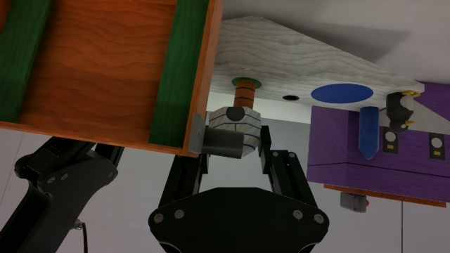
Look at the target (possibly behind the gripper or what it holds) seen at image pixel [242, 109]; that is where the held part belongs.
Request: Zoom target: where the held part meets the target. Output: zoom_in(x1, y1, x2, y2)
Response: zoom_in(180, 70, 280, 170)
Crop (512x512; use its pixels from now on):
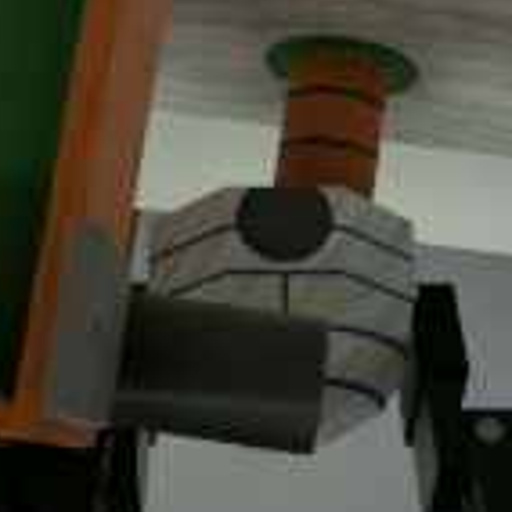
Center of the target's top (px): x=322, y=198
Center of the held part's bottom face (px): x=279, y=243
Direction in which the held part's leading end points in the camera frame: [0.00, -0.93, 0.38]
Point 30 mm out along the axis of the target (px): x=295, y=394
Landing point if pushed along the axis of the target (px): x=286, y=194
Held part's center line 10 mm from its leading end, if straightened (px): x=270, y=307

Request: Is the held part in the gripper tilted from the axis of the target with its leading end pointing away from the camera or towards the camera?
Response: Away

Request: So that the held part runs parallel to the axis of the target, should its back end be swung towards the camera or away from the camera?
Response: Away

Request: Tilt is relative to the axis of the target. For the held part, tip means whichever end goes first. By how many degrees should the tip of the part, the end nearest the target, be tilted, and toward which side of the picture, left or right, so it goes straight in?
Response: 8° to the right

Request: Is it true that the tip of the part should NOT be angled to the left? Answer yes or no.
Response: yes

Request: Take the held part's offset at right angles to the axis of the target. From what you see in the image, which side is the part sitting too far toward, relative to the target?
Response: The left
